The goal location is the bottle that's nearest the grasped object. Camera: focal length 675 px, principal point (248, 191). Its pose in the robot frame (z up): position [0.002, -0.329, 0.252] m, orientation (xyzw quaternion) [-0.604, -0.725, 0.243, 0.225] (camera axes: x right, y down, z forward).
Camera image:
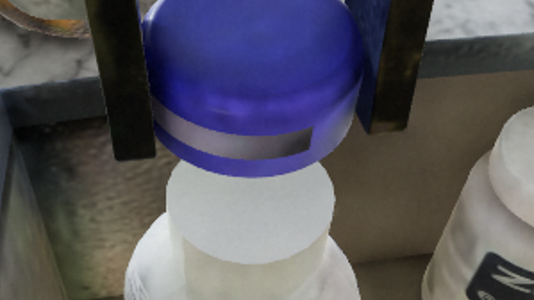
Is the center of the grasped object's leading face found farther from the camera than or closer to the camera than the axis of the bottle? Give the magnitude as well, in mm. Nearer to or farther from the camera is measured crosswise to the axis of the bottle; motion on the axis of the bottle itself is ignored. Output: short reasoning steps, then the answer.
Leading end at (250, 100), bottle at (250, 193)
Gap along the axis ≈ 24.0 mm
Pushed straight on, it lands at (246, 180)
Its miss has a component of 12.6 px farther from the camera
Scale that way ≈ 3.57 px/mm
Offset = 12.6 / 3.57 = 3.5 mm
Final answer: 3.5 mm farther
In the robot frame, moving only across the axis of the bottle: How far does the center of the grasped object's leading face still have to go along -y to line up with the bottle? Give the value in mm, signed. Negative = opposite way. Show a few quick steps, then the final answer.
Move right ≈ 1.1 mm, along [-0.13, 0.99, 0.00]
Move farther from the camera ≈ -3.5 mm, along [-0.99, -0.13, 0.00]
y: 1.1 × 0.99 + -3.5 × -0.13 = 1.5 mm
Final answer: -1.5
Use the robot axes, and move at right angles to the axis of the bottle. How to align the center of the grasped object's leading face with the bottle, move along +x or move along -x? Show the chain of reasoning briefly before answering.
Move right ≈ 1.1 mm, along [-0.13, 0.99, 0.00]
Move farther from the camera ≈ -3.5 mm, along [-0.99, -0.13, 0.00]
x: 1.1 × -0.13 + -3.5 × -0.99 = 3.3 mm
Final answer: +x
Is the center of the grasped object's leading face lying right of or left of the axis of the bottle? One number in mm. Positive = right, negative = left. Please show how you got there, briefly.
Leading end at (250, 100), bottle at (250, 193)
Gap along the axis ≈ 24.0 mm
Pushed straight on, it lands at (246, 180)
Its miss has a component of 5.1 px left
Scale that way ≈ 4.6 px/mm
Offset = 5.1 / 4.6 = 1.1 mm
Final answer: -1.1
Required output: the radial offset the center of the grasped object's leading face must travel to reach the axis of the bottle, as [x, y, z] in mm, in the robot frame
[3.3, 1.6, 0.0]
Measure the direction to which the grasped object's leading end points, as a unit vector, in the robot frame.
[-0.01, -0.01, -1.00]
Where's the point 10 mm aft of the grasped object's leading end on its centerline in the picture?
(252, 60)
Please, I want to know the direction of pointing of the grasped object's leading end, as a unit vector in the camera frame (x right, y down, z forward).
[-0.04, 0.61, 0.79]
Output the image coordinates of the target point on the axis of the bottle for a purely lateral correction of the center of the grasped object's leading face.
(255, 113)
